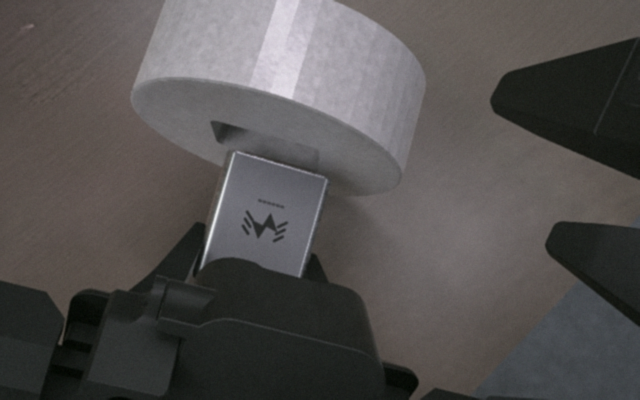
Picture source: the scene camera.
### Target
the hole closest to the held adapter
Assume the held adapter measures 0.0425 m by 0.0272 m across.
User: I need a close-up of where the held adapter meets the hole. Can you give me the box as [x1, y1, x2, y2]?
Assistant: [210, 70, 460, 320]
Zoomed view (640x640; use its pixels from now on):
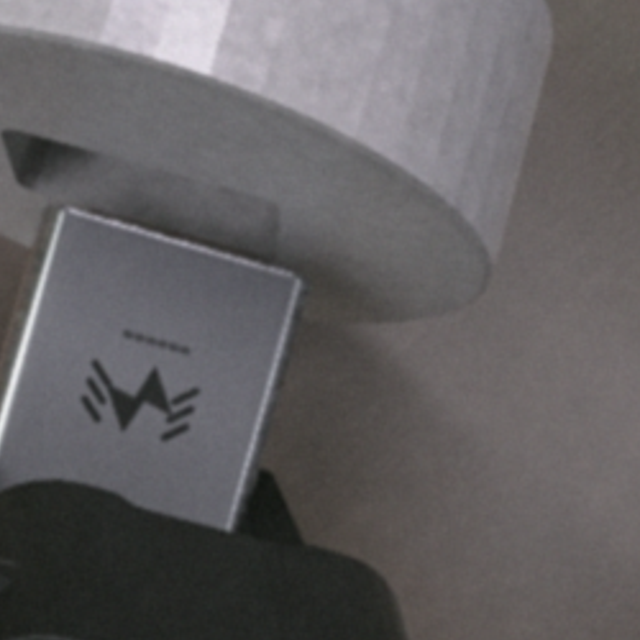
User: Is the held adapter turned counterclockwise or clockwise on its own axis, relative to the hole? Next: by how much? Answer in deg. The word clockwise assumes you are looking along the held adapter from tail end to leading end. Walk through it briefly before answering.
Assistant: Across its leading end, its midline runs from [46, 203] to [302, 278]
Matched to the hole, that would run from [47, 204] to [304, 278]
So it's rolled about 12° clockwise
So: 12 degrees clockwise
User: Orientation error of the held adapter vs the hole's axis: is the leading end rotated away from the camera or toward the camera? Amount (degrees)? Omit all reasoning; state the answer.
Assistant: 14 degrees toward
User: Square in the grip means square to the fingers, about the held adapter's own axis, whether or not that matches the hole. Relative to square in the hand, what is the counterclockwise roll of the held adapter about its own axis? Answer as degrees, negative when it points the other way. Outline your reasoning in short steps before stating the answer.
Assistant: Across its leading end, its midline runs from [46, 203] to [302, 278]
Square in the fingers, that would run from [46, 203] to [301, 278]
So it's rolled about 1° counterclockwise
So: +1
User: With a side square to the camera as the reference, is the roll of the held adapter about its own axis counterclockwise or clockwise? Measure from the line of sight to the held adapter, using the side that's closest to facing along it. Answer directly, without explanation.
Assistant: clockwise
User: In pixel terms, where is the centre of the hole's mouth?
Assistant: [143, 194]
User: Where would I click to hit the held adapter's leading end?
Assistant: [175, 241]
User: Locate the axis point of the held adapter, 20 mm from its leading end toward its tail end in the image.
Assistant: [141, 362]
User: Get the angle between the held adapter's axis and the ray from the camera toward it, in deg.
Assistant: 88
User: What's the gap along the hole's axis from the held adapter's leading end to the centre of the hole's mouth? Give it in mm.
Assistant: 4.9 mm
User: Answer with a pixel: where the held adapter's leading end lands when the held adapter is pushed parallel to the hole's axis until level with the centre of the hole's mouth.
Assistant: [184, 213]
